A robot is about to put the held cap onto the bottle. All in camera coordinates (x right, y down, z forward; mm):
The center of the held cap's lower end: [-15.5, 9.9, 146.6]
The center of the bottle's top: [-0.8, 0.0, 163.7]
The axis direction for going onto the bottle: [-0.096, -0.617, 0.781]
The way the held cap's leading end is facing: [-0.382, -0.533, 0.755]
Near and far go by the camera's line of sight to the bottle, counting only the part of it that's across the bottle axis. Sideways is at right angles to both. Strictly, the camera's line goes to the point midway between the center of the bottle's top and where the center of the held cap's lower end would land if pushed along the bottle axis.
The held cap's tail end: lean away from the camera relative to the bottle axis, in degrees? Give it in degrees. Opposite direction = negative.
-2
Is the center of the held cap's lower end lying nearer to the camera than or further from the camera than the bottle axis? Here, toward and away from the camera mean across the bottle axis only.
Nearer
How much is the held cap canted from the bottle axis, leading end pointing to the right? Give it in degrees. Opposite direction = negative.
-17
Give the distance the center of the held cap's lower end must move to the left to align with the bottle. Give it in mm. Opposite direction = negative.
-16.4
